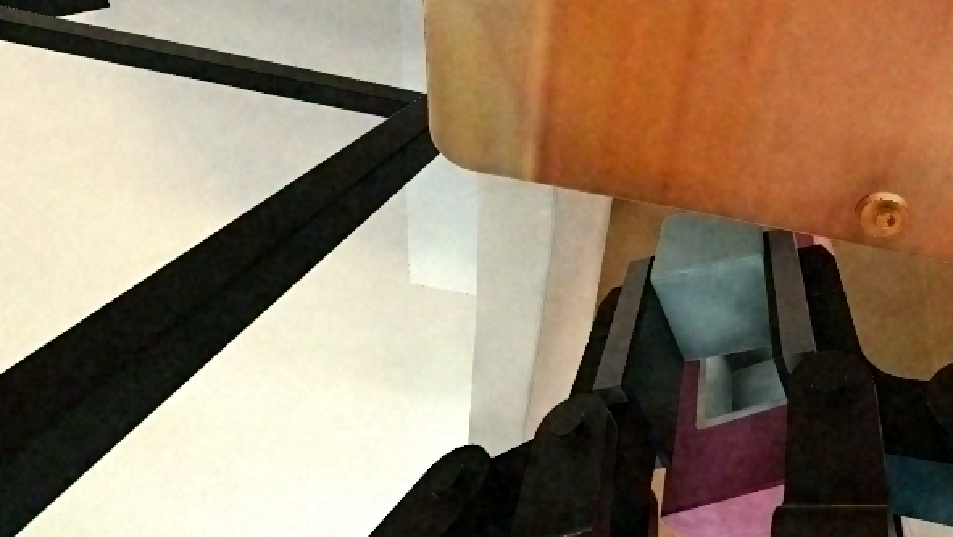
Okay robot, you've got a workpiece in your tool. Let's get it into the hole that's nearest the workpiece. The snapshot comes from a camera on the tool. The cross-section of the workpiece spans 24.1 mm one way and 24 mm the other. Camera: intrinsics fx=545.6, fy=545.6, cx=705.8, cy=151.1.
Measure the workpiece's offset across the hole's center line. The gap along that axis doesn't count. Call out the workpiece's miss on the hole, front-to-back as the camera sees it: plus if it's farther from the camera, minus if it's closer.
+6.8 mm
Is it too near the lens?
No
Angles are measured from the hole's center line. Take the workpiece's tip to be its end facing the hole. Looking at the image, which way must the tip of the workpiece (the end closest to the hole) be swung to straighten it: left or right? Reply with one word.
right
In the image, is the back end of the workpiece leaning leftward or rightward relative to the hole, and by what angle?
Rightward, 9°
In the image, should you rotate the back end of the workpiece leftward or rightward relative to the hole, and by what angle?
Leftward, 9°
